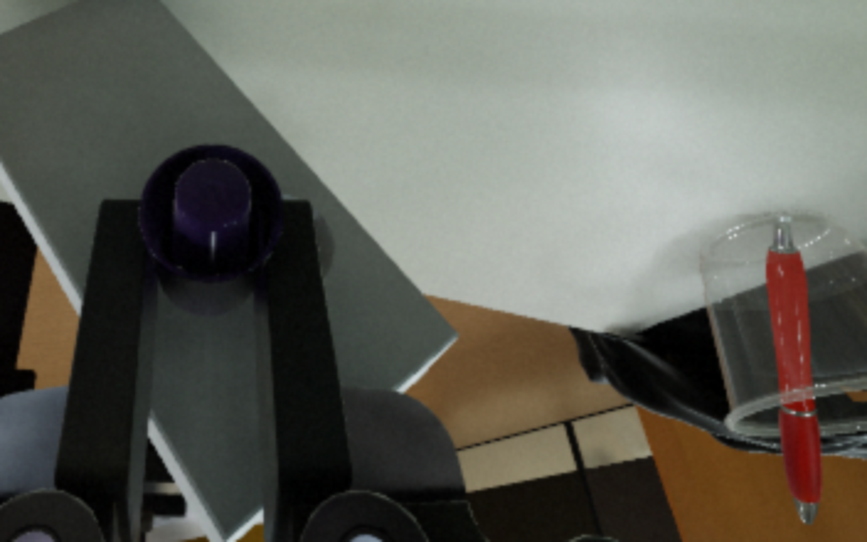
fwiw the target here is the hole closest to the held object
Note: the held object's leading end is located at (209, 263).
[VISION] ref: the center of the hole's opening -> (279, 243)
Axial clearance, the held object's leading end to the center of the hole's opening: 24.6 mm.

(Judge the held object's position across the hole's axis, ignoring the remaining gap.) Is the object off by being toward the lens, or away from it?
Toward the lens, 17.2 mm.

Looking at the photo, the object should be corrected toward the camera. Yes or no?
No

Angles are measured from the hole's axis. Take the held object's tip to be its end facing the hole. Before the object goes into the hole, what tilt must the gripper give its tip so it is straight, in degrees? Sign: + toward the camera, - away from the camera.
+6.7°

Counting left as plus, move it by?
-11.7 mm

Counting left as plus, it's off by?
11.7 mm
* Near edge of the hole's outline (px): (272, 296)
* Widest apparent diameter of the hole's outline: 111 px
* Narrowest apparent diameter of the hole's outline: 102 px
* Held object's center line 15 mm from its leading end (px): (210, 231)
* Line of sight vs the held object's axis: 16.6°
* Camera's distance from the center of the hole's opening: 13.9 cm
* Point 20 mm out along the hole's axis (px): (290, 194)
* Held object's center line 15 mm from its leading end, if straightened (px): (211, 219)
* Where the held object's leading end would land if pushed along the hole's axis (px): (206, 318)
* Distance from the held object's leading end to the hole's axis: 20.8 mm
